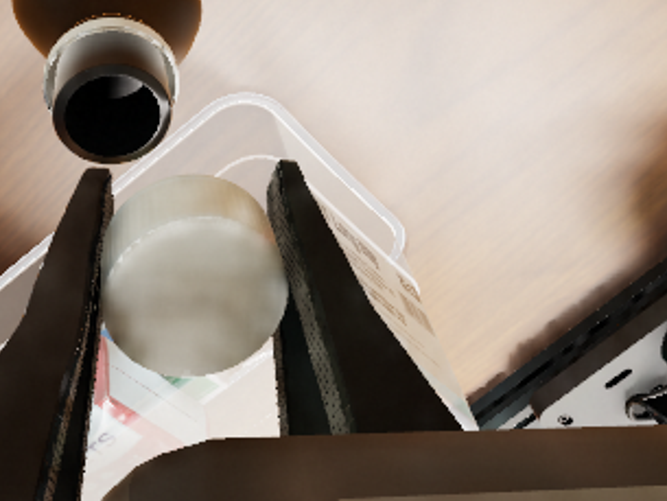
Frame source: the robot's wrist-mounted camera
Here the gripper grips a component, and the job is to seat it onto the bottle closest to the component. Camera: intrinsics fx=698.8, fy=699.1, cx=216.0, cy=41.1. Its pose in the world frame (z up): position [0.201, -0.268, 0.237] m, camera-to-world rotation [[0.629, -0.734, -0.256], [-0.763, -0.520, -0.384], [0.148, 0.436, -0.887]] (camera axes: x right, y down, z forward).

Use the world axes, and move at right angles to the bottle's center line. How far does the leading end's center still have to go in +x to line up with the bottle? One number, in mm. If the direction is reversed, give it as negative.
0.0
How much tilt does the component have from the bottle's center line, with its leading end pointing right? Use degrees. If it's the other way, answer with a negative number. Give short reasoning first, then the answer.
Leading end at (188, 252)
10 mm back along its center line: (194, 286)
If it were straight, that would be at (195, 296)
The difference has a component of 0.5 px left
At about 6.15 px/mm, that's 0.5 / 6.15 = 0.1 mm
Its rear end leans asin(0.1 / 10) = 1° that way, so its leading end points right
=> 1
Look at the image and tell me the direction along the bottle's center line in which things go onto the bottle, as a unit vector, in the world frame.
[0.00, 0.00, -1.00]
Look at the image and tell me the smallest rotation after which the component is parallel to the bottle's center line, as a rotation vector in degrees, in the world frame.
[8, -8, 0]
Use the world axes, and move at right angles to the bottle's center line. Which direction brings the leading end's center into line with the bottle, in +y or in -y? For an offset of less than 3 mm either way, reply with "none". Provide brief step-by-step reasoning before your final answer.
Move right ≈ -11.7 mm, along [0.66, -0.75, 0.00]
Move away from the camera ≈ -10.3 mm, along [-0.75, -0.66, 0.00]
y: -11.7 × -0.75 + -10.3 × -0.66 = 15.6 mm
=> +y
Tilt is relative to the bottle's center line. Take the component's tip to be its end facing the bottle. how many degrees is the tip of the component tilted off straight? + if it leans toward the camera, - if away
-11°
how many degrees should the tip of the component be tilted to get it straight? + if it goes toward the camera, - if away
+11°
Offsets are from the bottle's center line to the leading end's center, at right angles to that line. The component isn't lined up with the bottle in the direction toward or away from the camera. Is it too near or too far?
Too far
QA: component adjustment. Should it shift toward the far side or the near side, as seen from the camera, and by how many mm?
Near side, 10.3 mm
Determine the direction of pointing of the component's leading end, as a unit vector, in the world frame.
[-0.13, -0.13, -0.98]
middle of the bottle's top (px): (112, 117)
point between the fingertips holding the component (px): (189, 180)
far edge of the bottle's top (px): (118, 166)
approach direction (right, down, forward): [-0.15, -0.44, 0.89]
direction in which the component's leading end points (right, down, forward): [-0.13, -0.26, 0.96]
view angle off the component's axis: 32°
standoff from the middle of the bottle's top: 30.8 mm
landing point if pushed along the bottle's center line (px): (172, 151)
